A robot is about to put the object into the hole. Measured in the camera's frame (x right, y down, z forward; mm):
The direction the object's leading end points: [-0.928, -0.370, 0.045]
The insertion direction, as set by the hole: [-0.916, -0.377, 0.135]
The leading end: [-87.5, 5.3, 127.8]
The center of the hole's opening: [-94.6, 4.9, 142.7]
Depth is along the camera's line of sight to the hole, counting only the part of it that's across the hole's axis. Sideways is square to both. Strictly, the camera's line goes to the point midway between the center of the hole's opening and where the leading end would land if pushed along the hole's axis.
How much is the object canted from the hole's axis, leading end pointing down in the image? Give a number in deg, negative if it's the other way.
2
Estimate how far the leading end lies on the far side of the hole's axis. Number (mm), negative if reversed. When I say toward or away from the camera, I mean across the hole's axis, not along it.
-14
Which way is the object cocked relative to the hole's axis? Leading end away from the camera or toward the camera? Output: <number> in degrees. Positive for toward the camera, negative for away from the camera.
5
